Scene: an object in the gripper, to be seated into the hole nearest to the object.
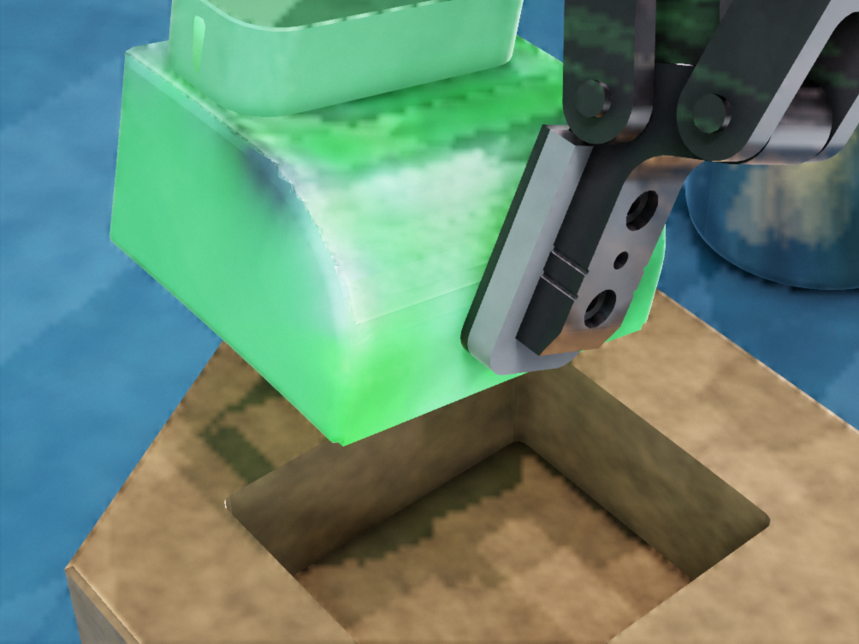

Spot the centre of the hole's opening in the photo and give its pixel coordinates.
[496, 511]
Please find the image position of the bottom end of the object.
[380, 284]
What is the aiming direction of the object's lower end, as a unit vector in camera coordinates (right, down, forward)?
[-0.16, 0.82, 0.55]
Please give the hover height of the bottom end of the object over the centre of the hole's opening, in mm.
30.4 mm
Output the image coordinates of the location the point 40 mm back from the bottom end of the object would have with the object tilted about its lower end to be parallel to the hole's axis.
[373, 81]
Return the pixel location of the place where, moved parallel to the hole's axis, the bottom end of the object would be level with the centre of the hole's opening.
[384, 415]
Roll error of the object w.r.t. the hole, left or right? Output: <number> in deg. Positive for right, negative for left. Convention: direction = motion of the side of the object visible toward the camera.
0
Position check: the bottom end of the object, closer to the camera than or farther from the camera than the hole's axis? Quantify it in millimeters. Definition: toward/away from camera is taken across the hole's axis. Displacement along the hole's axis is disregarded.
Farther, 22.9 mm
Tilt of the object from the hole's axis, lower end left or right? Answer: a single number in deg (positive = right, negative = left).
-9
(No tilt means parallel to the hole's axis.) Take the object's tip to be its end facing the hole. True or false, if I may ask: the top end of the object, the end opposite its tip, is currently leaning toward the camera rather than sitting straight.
False
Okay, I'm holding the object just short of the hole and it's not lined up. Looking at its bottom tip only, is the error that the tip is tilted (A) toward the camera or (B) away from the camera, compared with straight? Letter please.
A
